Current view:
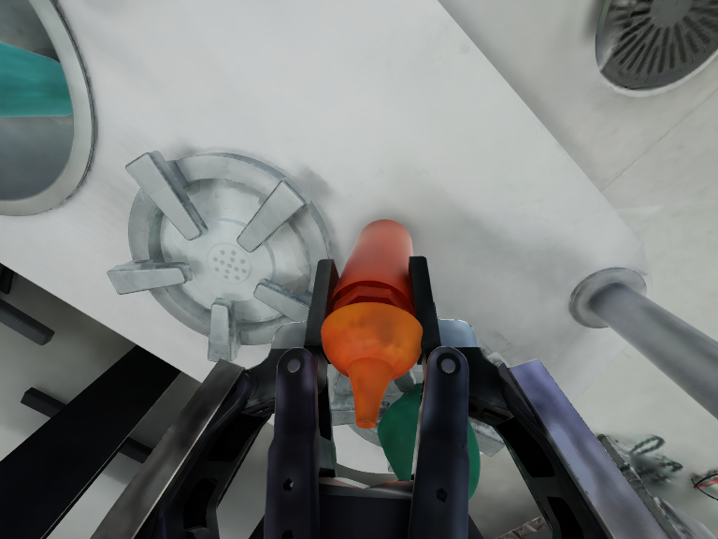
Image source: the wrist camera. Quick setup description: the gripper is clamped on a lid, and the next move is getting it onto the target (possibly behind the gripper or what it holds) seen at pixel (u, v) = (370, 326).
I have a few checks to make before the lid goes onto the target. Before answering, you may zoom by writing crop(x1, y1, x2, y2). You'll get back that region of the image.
crop(250, 230, 450, 430)
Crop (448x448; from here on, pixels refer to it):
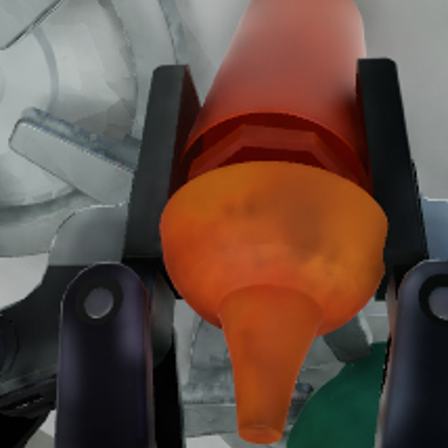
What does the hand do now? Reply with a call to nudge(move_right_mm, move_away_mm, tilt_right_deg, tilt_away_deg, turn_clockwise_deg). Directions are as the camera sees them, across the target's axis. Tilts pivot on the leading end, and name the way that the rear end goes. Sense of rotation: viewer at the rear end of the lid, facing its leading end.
nudge(-0.6, -0.2, -1, -16, 0)
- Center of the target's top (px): (271, 215)
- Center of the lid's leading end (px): (274, 237)
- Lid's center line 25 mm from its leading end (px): (271, 401)
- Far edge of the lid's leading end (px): (270, 300)
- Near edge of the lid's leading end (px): (279, 157)
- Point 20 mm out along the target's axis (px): (266, 303)
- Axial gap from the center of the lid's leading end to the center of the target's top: 5 mm
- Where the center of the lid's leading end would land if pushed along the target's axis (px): (274, 216)
